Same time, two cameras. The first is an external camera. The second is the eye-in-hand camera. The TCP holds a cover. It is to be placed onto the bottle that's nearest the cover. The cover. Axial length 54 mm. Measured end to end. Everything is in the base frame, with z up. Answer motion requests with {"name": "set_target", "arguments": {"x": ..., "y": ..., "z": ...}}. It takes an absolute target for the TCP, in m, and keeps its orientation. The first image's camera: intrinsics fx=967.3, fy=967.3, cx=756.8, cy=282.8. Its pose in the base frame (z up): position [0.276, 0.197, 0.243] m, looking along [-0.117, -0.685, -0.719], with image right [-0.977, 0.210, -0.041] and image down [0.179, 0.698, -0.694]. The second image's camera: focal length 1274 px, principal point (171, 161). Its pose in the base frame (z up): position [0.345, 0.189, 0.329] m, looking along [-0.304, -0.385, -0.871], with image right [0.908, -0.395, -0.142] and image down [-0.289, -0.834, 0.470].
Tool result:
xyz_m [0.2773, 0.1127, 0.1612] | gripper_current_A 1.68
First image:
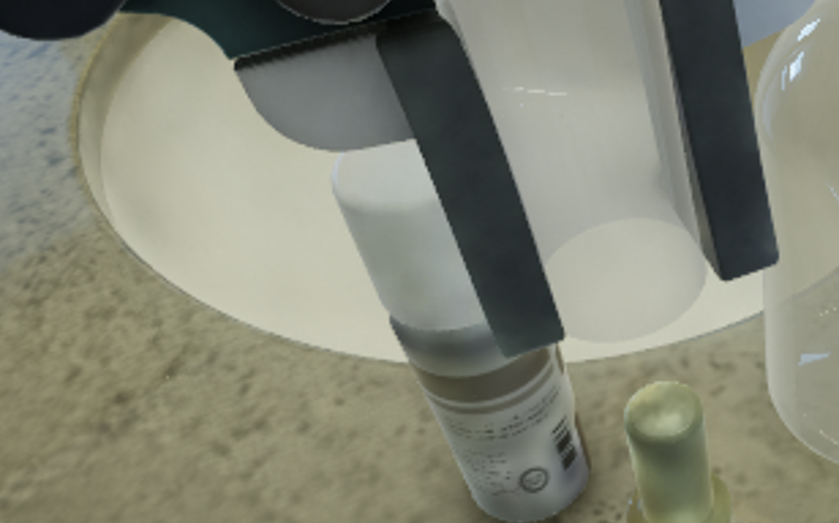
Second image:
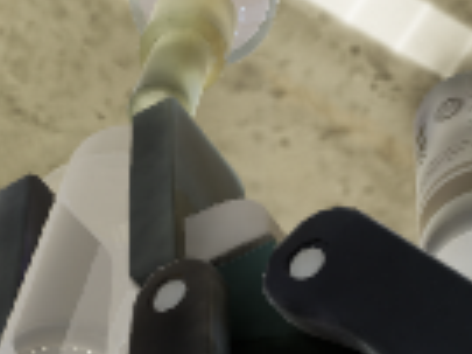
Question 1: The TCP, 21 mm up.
{"name": "set_target", "arguments": {"x": 0.2773, "y": 0.1127, "z": 0.1822}}
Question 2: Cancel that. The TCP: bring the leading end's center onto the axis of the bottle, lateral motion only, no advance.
{"name": "set_target", "arguments": {"x": 0.2754, "y": 0.1098, "z": 0.1612}}
